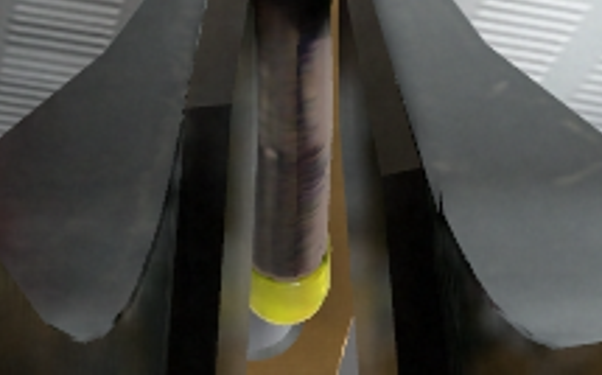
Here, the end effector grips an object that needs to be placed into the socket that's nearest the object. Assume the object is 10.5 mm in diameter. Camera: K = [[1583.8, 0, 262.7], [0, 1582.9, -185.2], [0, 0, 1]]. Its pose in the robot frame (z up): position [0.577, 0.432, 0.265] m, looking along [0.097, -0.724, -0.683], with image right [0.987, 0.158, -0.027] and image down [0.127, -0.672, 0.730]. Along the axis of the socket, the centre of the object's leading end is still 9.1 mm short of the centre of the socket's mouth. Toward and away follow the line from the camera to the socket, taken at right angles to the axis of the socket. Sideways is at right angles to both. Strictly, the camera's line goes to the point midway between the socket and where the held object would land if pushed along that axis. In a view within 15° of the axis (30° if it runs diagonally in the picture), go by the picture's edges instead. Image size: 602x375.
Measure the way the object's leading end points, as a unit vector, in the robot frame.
[0.16, -0.99, 0.03]

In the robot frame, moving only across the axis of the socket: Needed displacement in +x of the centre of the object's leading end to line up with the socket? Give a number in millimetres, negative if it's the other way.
-3

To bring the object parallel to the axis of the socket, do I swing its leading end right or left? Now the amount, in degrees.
11.6° left

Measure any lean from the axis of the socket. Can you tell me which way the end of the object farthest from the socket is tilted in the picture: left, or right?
Left

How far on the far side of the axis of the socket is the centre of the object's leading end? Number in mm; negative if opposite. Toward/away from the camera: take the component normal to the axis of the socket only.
-1

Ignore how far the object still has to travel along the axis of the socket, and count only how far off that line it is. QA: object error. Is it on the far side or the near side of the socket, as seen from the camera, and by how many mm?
Near side, 1 mm

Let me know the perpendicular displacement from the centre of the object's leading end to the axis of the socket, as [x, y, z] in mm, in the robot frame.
[-2.6, 0.1, -2.3]

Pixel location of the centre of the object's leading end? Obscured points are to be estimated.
(284, 290)

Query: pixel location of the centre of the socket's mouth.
(248, 303)

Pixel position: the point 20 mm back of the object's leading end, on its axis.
(286, 200)

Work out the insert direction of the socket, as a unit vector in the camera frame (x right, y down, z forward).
[-0.20, 0.67, 0.72]

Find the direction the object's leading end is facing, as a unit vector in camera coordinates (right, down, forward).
[0.00, 0.70, 0.71]

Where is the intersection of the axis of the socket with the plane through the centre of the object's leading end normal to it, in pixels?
(263, 270)

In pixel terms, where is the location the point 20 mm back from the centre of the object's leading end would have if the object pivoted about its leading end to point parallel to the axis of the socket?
(323, 207)
